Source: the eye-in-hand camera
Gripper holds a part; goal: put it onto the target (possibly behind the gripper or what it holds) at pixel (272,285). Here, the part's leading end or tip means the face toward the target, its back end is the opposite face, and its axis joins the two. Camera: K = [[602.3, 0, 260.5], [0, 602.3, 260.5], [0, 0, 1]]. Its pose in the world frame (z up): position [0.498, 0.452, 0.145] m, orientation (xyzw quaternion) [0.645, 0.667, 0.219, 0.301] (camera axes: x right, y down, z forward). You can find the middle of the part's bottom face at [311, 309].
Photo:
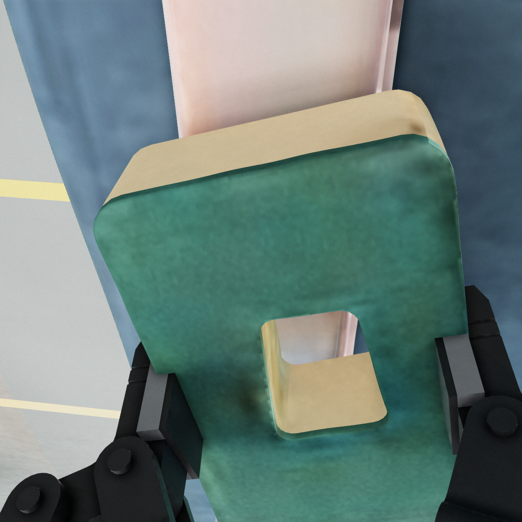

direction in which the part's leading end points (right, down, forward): [0.07, -0.55, 0.84]
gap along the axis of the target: 13 mm
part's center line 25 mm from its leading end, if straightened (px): [304, 388]
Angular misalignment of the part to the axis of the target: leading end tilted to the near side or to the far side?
far side
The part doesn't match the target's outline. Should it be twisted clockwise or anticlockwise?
clockwise
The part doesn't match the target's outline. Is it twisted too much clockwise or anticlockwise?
anticlockwise
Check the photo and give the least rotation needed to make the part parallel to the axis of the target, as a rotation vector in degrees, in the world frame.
[3, 10, 0]
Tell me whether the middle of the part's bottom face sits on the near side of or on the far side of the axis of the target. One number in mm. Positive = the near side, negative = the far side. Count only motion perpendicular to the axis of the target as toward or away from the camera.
5
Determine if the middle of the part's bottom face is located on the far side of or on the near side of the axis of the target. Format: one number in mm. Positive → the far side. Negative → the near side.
-5
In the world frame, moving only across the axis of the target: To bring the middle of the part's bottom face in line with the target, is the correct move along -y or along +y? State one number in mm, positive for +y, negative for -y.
-12
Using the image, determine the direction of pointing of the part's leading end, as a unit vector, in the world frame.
[0.18, -0.05, -0.98]
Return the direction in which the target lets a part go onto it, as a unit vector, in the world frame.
[0.00, 0.00, -1.00]
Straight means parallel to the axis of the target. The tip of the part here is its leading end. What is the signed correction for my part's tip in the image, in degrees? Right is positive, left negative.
2°
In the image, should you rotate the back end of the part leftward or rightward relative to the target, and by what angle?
Leftward, 2°
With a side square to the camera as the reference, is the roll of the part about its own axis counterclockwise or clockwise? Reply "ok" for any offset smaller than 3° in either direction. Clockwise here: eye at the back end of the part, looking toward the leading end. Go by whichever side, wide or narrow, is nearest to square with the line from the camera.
counterclockwise
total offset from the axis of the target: 13 mm
